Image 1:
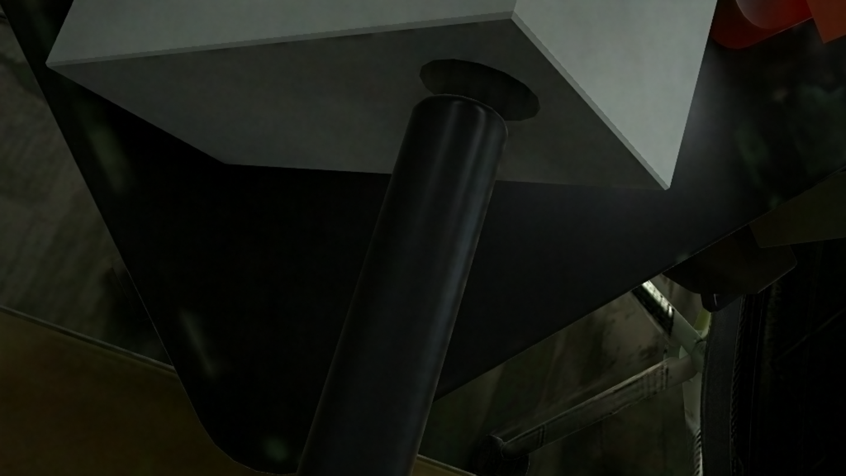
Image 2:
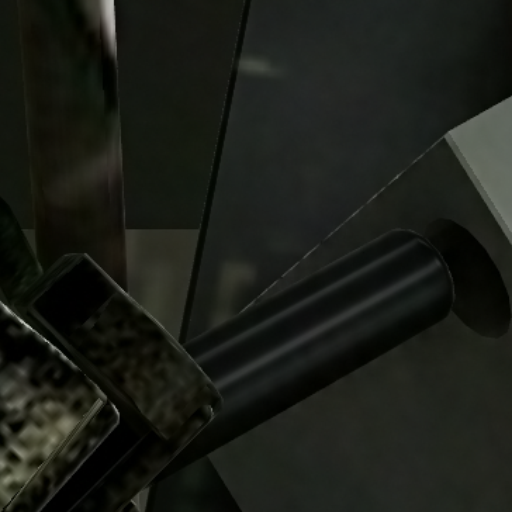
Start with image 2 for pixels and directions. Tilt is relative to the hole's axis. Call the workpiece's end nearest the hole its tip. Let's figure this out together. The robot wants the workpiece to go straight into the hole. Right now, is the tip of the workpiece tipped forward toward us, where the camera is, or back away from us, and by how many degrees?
Back away from us, 2 degrees.

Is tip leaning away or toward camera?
away

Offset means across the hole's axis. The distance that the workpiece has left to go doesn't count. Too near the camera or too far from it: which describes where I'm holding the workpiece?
Too near the camera.

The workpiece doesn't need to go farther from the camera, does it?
Yes, it does.

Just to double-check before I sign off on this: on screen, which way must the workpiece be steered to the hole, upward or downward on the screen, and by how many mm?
Downward, 3 mm

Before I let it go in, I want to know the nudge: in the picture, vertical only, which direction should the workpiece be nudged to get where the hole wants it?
Down
